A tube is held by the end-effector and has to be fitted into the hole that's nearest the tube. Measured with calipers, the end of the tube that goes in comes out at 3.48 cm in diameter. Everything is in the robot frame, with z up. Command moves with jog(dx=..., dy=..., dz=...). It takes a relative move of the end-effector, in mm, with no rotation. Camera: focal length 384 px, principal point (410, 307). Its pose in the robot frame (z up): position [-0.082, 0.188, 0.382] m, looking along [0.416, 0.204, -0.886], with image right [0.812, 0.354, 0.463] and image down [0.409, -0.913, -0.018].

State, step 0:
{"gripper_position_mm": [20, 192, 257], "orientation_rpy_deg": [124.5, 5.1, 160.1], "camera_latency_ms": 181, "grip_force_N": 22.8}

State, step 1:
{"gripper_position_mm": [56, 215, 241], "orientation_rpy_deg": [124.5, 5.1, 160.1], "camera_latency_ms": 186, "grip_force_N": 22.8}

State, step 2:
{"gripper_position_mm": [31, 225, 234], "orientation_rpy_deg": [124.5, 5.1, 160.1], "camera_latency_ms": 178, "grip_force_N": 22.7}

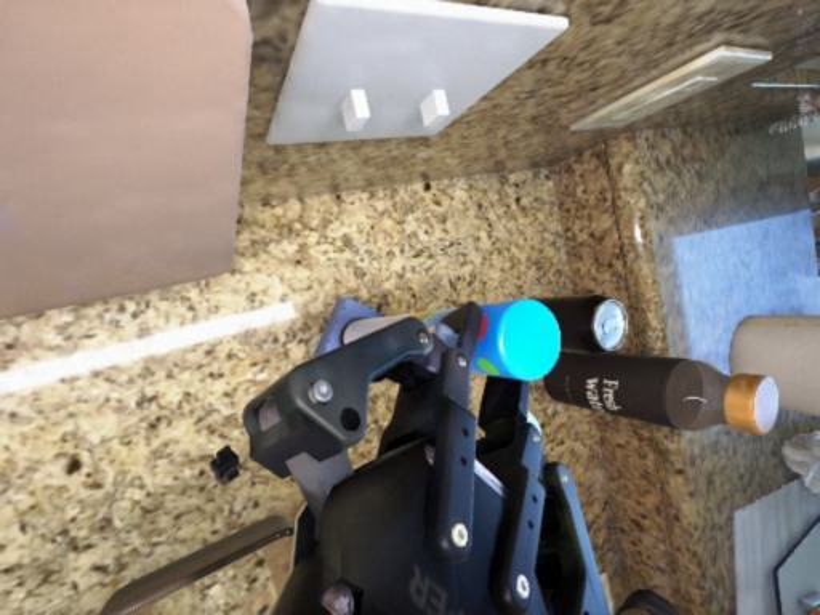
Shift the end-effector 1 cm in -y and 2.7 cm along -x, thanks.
jog(dx=-27, dy=-10, dz=0)
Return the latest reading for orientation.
[124.5, 5.1, 160.1]
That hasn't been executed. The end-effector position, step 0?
[20, 192, 257]
